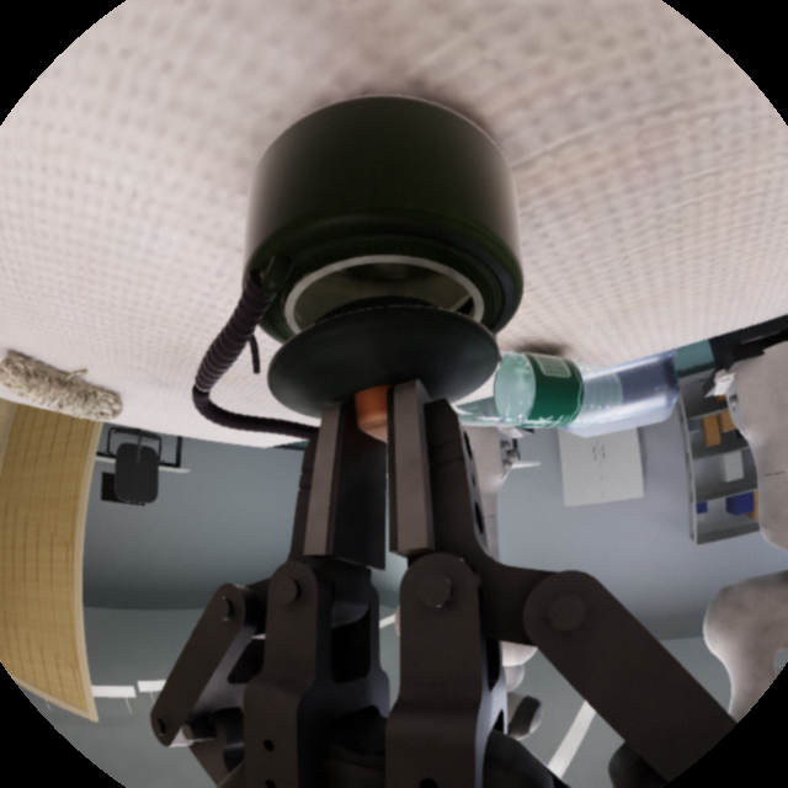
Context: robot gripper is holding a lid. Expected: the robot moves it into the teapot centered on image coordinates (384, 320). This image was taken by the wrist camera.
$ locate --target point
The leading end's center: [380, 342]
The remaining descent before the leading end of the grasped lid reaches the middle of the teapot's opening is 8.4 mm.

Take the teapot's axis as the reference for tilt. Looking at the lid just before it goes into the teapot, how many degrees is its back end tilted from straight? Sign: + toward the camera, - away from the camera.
+5°
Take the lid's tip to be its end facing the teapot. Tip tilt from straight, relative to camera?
5° away from the camera.
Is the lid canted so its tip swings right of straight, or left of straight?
Left
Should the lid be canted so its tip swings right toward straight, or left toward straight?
Right
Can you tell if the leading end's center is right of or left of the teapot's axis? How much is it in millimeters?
left, 1.4 mm
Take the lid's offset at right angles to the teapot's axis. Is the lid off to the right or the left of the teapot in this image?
The left
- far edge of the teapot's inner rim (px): [384, 356]
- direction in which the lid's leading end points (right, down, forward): [-0.13, -0.92, 0.37]
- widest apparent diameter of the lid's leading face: 150 px
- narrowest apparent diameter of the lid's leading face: 79 px
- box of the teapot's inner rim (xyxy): [294, 263, 475, 356]
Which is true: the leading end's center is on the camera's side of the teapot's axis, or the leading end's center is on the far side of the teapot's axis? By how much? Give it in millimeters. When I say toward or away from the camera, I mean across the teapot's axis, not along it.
camera's side, 2.4 mm
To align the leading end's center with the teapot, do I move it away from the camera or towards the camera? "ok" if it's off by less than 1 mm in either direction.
away
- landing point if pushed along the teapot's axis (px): [379, 316]
